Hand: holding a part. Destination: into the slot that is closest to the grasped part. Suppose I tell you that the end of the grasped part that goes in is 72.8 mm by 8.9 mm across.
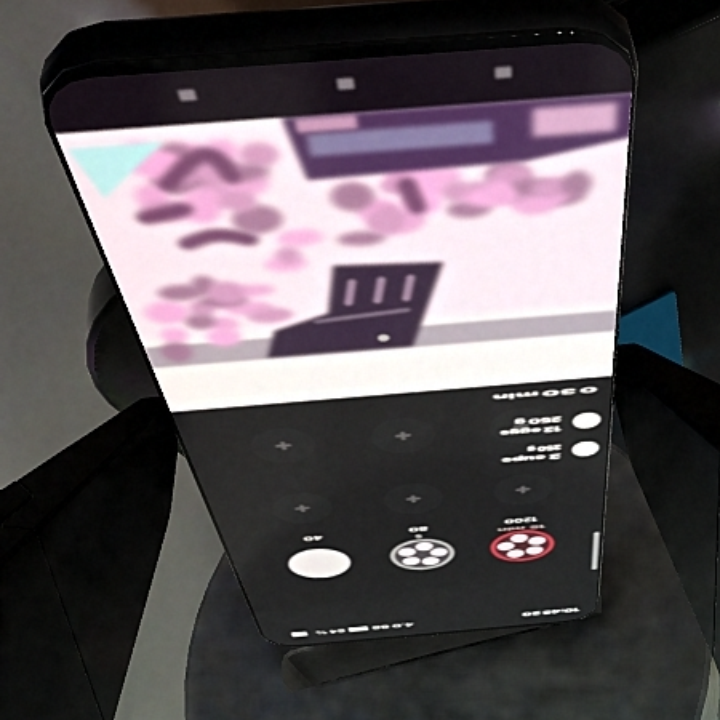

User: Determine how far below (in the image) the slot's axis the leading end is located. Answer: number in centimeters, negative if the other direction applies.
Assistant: 0.01
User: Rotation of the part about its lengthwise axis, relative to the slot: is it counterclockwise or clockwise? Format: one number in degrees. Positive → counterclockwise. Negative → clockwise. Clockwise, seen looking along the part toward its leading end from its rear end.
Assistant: -5.1
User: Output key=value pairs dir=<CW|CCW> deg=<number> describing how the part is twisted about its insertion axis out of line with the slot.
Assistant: dir=CW deg=5.1
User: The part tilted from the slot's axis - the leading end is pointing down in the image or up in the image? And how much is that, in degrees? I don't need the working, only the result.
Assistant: down, 2.9°
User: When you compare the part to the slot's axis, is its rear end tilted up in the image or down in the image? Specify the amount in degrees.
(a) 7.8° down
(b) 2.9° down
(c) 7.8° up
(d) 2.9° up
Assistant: d
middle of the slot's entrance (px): [440, 632]
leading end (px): [431, 619]
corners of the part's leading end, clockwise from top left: [285, 615], [575, 589], [579, 624], [283, 650]
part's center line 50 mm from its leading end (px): [413, 505]
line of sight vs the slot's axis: 25.3°
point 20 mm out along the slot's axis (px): [417, 597]
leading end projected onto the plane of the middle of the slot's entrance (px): [440, 633]
